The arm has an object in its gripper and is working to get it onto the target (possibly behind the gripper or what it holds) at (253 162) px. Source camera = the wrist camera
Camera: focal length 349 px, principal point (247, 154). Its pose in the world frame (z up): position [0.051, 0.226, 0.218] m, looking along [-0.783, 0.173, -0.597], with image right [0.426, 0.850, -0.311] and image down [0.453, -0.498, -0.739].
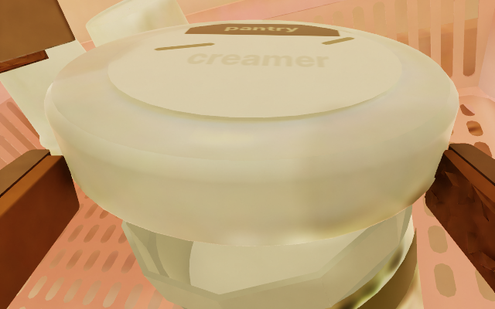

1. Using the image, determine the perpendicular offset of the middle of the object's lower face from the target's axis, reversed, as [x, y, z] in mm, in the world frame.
[-1.5, -3.9, 0.0]

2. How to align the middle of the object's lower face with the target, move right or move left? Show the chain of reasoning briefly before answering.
Leading end at (252, 120), target at (253, 162)
Gap along the axis ≈ 13.6 mm
Pushed straight on, it lands at (267, 158)
Its miss has a component of 14.5 px right
Scale that way ≈ 3.51 px/mm
Offset = 14.5 / 3.51 = 4.1 mm
Answer: Left

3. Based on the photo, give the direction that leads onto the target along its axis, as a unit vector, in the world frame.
[0.00, 0.00, -1.00]

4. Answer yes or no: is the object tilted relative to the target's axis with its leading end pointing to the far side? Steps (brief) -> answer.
Leading end at (252, 120)
10 mm back along its center line: (252, 84)
If it were straight, that would be at (240, 87)
The difference has a component of 0.6 px to the far side
At about 1.84 px/mm, that's 0.6 / 1.84 = 0.3 mm
Its tail end leans asin(0.3 / 10) = 2° that way, so its leading end points to the near side
Answer: No

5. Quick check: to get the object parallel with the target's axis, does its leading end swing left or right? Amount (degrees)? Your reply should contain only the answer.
18° right

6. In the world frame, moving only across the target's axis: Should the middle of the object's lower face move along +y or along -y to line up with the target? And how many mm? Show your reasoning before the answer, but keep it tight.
Move right ≈ -4.1 mm, along [0.25, 0.97, 0.00]
Move to the far side ≈ 0.5 mm, along [-0.97, 0.25, 0.00]
y: -4.1 × 0.97 + 0.5 × 0.25 = -3.9 mm
Answer: 3.9 mm -y
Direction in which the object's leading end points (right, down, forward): [0.01, 0.84, 0.55]
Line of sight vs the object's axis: 62°
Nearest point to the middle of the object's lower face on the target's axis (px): (237, 125)
